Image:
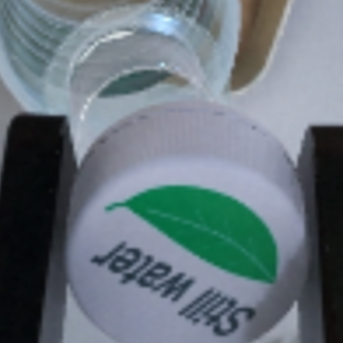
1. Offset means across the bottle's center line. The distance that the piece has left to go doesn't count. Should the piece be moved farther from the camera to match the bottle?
No

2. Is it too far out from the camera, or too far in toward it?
Too far out from the camera, 1.7 mm.

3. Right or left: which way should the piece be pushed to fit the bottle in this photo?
It should be pushed to the left.

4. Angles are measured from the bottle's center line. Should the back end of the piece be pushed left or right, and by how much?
Right, 9°

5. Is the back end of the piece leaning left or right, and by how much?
Left, 9°
